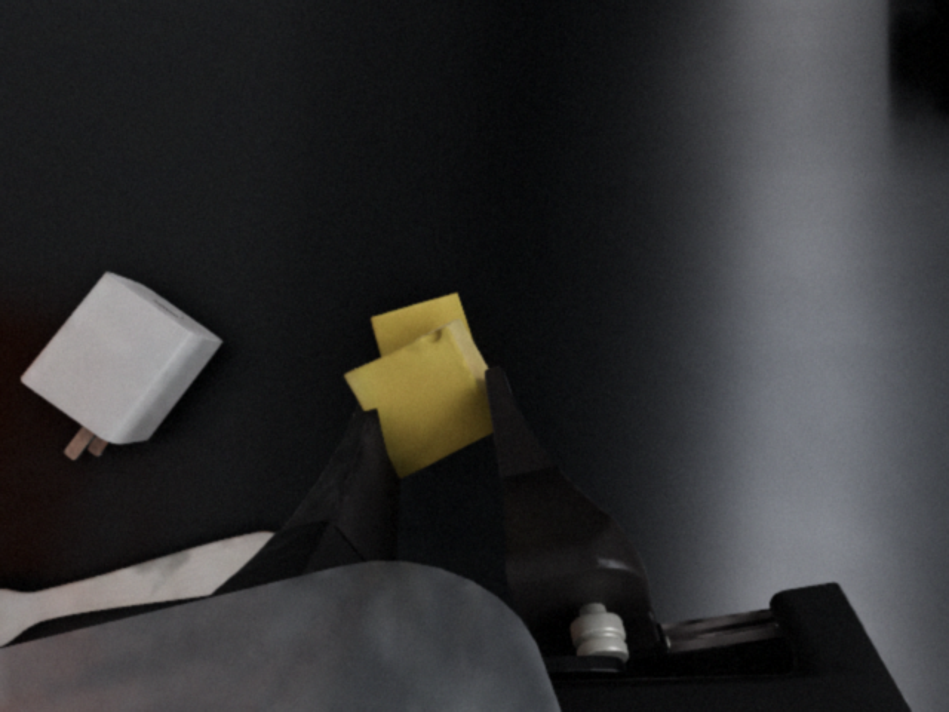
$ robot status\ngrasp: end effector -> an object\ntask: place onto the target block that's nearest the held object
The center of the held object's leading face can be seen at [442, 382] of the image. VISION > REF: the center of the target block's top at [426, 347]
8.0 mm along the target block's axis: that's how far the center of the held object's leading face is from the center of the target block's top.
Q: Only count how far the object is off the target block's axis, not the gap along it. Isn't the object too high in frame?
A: No

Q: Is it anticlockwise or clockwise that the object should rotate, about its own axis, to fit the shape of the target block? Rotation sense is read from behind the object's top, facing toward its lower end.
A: Clockwise

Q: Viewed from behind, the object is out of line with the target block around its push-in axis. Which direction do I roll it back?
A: Clockwise

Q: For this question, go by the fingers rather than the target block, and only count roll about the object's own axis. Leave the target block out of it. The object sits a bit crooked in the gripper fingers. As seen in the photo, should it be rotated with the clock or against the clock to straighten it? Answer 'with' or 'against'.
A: with

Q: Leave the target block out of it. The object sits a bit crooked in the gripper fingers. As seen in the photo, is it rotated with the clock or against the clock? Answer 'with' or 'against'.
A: against

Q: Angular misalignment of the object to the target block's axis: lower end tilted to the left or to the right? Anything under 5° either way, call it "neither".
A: Right

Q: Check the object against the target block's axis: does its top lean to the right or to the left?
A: Left

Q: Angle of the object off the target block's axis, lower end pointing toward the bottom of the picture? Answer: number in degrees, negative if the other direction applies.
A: -12

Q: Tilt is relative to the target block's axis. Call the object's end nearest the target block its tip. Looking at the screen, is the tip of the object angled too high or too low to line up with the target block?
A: Too high
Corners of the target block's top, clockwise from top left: [369, 316], [458, 291], [484, 379], [394, 405]
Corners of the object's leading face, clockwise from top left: [377, 362], [460, 316], [507, 403], [424, 446]
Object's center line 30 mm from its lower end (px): [424, 400]
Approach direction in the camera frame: [-0.04, 0.09, 0.99]
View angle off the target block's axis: 7°
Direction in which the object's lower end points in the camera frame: [0.11, -0.12, 0.99]
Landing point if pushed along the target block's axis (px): [442, 383]
